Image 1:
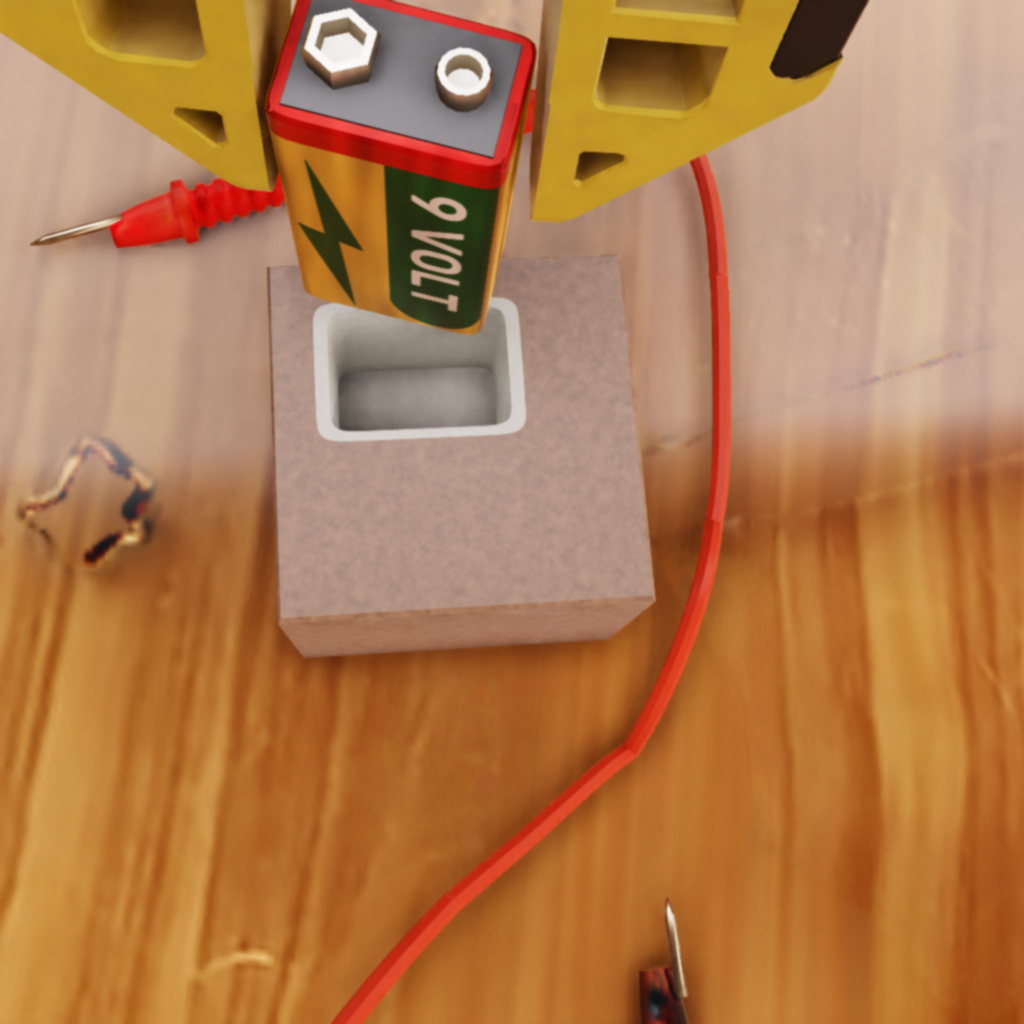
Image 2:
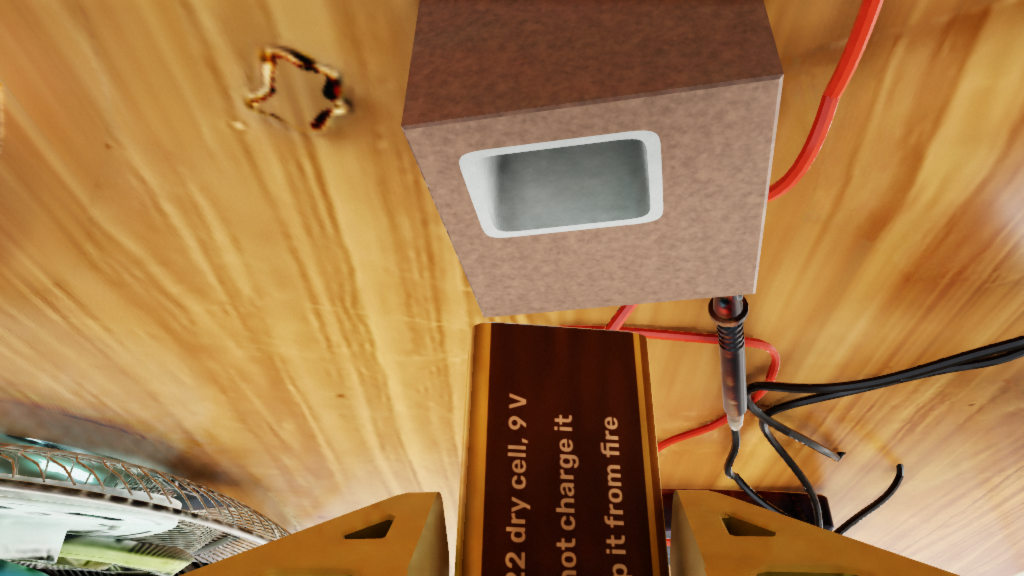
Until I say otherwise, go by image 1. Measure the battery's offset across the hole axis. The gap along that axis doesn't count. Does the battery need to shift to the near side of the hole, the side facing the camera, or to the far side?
near

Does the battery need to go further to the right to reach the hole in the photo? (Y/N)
Y

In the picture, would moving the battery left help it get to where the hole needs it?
No

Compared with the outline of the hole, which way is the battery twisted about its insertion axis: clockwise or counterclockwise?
It's twisted clockwise.

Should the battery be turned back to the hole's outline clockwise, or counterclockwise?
counterclockwise

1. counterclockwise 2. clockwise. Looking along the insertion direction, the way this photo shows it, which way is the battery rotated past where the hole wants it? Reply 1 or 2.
2

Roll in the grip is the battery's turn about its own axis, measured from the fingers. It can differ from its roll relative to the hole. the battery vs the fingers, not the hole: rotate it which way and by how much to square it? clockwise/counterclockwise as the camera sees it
counterclockwise, 10°

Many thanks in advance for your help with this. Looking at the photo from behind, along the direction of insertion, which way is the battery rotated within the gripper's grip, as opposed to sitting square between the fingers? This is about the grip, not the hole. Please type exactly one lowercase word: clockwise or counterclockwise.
clockwise

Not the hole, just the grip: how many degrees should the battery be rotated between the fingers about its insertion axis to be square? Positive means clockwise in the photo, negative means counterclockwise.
-10°
